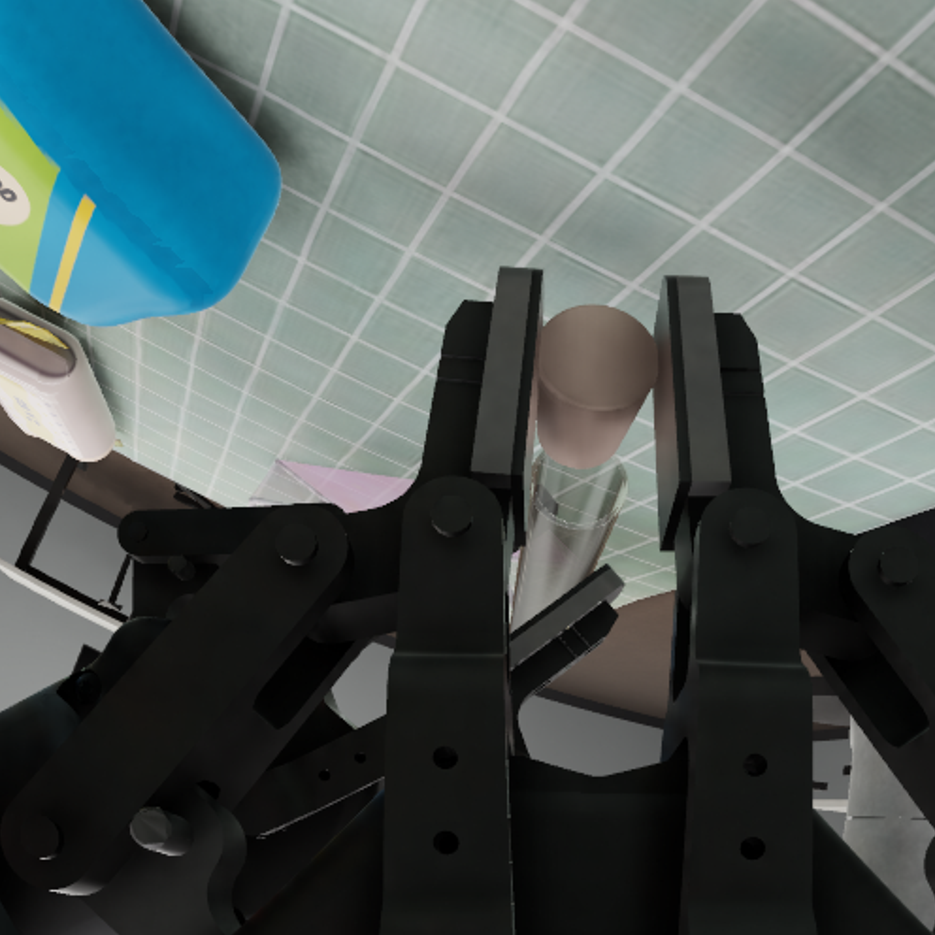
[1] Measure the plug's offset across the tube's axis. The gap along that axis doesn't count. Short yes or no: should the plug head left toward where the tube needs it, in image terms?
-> No
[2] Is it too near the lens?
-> No
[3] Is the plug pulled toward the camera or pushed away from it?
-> pushed
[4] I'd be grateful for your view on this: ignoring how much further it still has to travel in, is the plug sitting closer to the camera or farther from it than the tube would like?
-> farther
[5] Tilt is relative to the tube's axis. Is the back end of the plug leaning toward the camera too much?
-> No
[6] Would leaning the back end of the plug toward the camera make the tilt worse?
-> No
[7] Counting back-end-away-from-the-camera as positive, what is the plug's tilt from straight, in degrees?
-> 2 degrees
